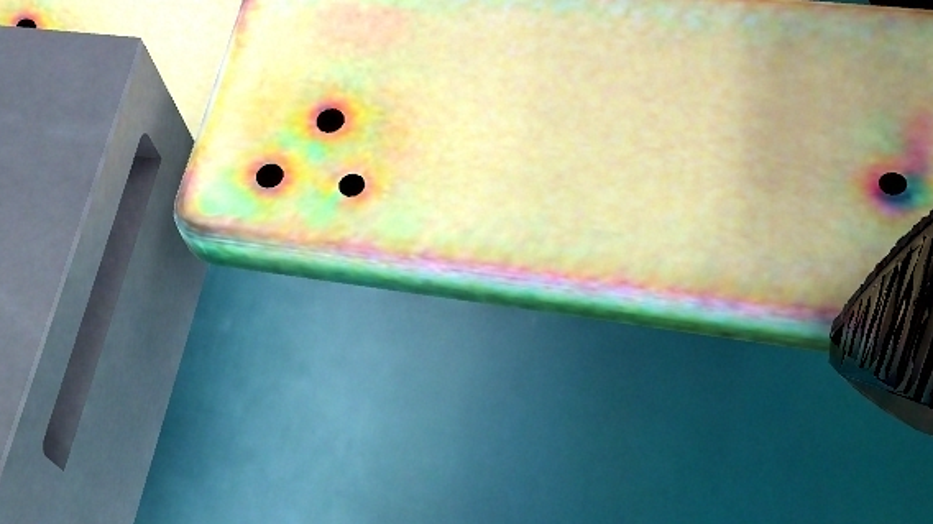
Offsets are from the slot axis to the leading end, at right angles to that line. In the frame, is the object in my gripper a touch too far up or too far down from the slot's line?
up

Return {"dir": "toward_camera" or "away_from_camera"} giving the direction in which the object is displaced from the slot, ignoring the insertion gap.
{"dir": "away_from_camera"}

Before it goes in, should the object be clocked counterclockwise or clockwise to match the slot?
counterclockwise

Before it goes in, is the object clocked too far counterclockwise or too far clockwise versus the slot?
clockwise

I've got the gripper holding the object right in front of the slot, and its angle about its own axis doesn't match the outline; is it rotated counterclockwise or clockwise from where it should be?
It's rotated 2° clockwise from where it should be.
